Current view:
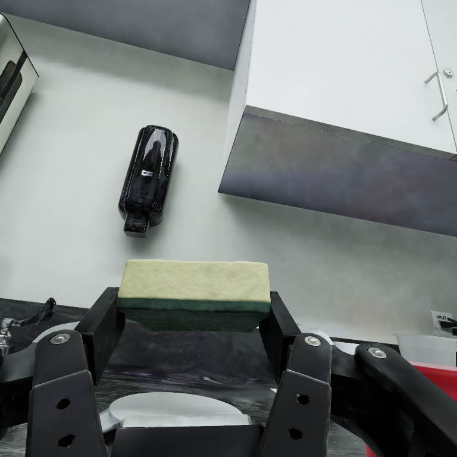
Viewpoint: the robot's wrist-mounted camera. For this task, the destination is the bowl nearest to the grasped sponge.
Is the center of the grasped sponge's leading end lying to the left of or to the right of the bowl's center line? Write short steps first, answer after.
Bottom at (195, 325), bowl at (178, 408)
Gap along the axis ≈ 38.1 mm
Pushed straight on, it lands at (184, 406)
Its miss has a component of 5.4 px right
Scale that way ≈ 2.05 px/mm
Offset = 5.4 / 2.05 = 2.6 mm
=> Right
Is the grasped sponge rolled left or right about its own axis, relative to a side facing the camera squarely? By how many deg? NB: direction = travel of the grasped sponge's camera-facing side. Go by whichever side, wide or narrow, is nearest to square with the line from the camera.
Left, 5°
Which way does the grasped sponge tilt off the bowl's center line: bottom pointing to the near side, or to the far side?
Near side
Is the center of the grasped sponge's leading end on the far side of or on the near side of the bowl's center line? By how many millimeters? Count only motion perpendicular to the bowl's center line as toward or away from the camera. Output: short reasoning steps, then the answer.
Bottom at (195, 325), bowl at (178, 408)
Gap along the axis ≈ 38.1 mm
Pushed straight on, it lands at (184, 406)
Its miss has a component of 2.6 px to the far side
Scale that way ≈ 0.59 px/mm
Offset = 2.6 / 0.59 = 4.4 mm
=> Far side, 4.4 mm
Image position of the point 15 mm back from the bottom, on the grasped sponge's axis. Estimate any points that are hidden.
(197, 297)
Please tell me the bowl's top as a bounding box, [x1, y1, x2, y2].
[108, 392, 243, 434]
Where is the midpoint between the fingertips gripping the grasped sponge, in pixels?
(195, 301)
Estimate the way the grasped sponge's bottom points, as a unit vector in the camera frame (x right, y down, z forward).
[-0.02, 0.89, -0.45]
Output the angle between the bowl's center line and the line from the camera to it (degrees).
76°
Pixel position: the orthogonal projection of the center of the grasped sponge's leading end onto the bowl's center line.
(191, 324)
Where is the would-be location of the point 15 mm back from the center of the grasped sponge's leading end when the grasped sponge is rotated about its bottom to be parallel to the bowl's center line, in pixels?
(199, 297)
